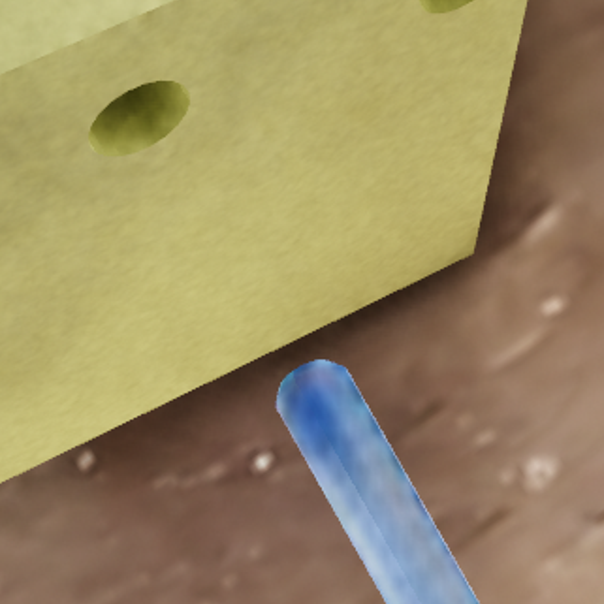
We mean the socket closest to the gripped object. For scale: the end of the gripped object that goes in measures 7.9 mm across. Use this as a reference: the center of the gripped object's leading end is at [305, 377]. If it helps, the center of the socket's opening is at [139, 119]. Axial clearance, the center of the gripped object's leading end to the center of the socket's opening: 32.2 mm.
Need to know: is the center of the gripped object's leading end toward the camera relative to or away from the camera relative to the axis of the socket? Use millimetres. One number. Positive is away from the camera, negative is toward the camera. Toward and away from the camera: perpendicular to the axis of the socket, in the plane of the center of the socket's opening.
-3
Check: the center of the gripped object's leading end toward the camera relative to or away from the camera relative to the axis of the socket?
toward
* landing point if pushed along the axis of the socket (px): [137, 98]
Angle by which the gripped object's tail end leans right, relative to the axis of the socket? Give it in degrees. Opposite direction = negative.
-2
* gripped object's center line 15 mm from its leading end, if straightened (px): [383, 506]
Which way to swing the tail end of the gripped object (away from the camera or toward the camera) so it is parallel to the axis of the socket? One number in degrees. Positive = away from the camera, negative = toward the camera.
3
